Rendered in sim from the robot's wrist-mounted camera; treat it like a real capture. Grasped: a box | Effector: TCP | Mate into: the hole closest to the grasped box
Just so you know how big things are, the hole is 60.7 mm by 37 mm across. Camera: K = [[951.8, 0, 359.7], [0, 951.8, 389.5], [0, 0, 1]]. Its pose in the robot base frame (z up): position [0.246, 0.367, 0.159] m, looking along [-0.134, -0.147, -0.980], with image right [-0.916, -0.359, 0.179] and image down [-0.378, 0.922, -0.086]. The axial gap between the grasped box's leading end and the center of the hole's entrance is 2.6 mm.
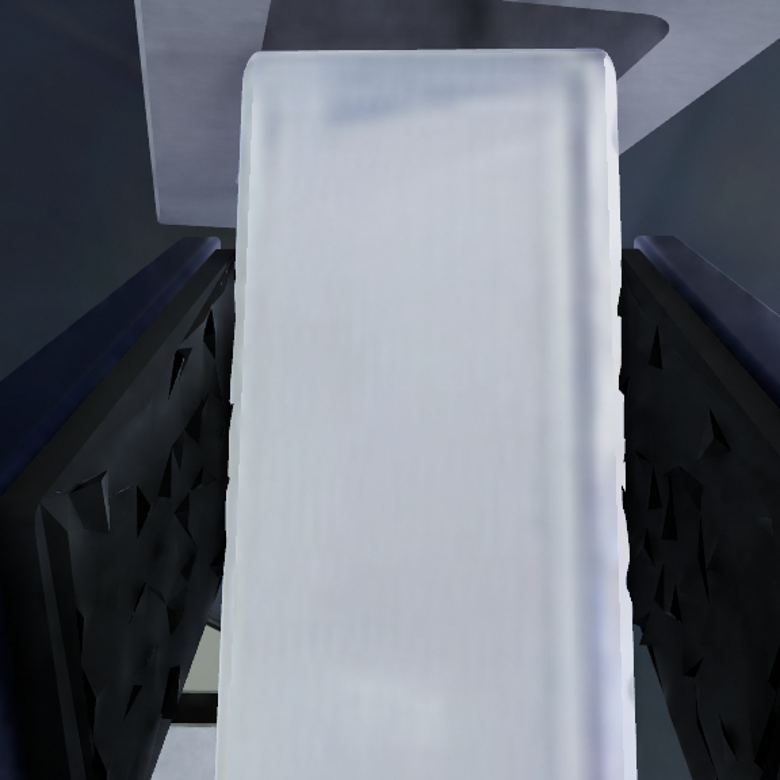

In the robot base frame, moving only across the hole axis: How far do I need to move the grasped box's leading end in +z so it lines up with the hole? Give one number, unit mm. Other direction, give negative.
2

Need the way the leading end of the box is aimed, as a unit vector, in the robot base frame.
[0.34, -0.94, -0.06]

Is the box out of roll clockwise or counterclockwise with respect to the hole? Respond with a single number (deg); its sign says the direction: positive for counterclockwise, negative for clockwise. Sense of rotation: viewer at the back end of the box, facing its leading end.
14

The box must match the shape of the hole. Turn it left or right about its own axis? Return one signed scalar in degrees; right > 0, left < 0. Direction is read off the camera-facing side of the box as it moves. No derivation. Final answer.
14

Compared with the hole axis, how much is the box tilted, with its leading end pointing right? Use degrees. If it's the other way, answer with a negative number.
0

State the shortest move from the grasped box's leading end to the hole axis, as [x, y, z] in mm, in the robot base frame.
[2.3, 0.9, 1.7]

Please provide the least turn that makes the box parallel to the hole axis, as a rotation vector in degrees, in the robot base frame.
[-3, -1, 1]

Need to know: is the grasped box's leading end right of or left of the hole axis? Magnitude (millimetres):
Right, 2 mm

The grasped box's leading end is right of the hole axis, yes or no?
Yes

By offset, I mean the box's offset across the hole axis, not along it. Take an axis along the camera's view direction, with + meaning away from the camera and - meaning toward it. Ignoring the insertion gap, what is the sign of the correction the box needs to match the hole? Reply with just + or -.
-

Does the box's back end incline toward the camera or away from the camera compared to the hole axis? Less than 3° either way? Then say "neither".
Toward

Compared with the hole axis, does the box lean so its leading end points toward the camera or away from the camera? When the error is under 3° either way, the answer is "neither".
Away
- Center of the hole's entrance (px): (407, 124)
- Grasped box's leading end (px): (423, 151)
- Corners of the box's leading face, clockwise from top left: (248, 38), (607, 32), (535, 224), (311, 225)
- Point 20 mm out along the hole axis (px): (406, 292)
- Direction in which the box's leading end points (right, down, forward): [0.02, -0.99, 0.15]
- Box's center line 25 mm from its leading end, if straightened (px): (423, 359)
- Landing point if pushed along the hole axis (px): (424, 130)
